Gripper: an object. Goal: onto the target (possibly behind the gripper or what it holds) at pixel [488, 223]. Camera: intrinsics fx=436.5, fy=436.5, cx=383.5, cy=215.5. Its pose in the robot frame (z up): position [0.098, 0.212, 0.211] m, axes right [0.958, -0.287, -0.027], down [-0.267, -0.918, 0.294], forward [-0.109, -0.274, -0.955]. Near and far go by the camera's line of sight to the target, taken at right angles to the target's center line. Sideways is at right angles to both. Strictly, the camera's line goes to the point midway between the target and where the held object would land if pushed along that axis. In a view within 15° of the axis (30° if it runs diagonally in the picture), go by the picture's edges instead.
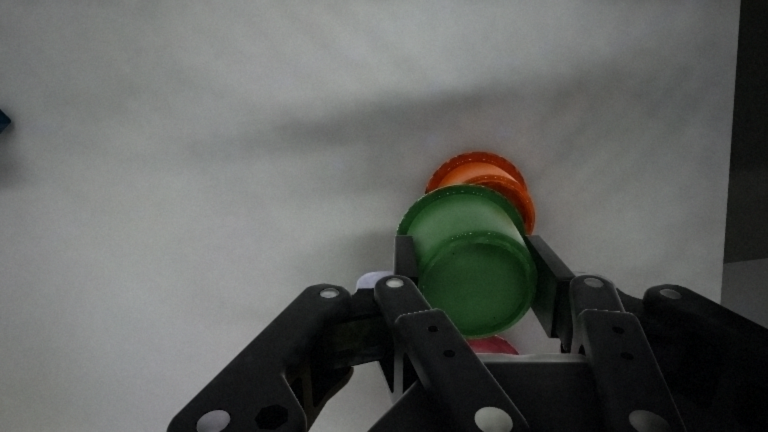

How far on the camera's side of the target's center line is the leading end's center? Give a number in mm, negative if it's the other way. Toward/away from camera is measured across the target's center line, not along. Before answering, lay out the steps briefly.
Leading end at x=459, y=245, target at x=488, y=223
Gap along the axis ≈ 4.6 mm
Pushed straight on, it lands at x=458, y=241
Its miss has a component of 3.1 px farther from the camera
Scale that way ≈ 2.19 px/mm
Offset = 3.1 / 2.19 = 1.4 mm
Final answer: -1.4
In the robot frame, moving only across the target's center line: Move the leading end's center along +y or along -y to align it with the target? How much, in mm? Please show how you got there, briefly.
Move right ≈ 14.8 mm, along [0.98, 0.20, 0.00]
Move farther from the camera ≈ -1.4 mm, along [0.20, -0.98, 0.00]
y: 14.8 × 0.2 + -1.4 × -0.98 = 4.3 mm
Final answer: +y, 4.3 mm
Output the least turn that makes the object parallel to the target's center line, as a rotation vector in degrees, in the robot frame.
[-5, 0, 0]
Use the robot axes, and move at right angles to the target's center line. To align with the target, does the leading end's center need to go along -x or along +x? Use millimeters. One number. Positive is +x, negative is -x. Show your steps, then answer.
Move right ≈ 14.8 mm, along [0.98, 0.20, 0.00]
Move farther from the camera ≈ -1.4 mm, along [0.20, -0.98, 0.00]
x: 14.8 × 0.98 + -1.4 × 0.2 = 14.2 mm
Final answer: 14.2
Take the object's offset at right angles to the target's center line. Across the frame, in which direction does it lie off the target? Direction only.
left
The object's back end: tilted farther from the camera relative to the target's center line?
yes
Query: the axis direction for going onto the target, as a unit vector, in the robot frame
[0.00, 0.00, -1.00]
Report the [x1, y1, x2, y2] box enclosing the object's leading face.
[394, 182, 525, 300]
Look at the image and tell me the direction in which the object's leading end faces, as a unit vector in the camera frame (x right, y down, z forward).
[0.01, -0.37, 0.93]
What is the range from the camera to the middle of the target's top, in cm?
19.1 cm
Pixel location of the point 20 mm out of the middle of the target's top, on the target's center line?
x=498, y=239
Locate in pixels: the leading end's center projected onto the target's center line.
x=490, y=226
